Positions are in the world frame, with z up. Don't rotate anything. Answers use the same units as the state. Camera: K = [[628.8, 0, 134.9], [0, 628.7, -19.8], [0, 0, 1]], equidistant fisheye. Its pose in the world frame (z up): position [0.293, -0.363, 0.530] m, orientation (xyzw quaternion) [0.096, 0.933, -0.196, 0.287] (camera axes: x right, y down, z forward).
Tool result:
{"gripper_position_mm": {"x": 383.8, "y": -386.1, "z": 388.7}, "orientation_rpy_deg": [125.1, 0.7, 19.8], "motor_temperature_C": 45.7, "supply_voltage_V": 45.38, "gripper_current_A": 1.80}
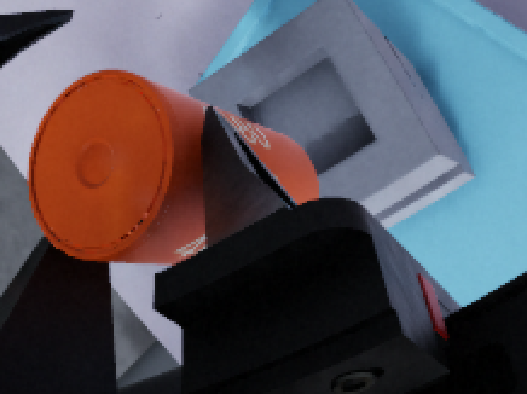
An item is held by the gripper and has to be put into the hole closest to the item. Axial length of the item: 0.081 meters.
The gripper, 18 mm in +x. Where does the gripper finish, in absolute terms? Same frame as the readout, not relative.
{"x": 401.8, "y": -386.1, "z": 388.7}
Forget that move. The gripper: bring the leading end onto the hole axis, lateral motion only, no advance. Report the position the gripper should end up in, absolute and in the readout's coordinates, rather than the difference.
{"x": 387.2, "y": -422.0, "z": 388.7}
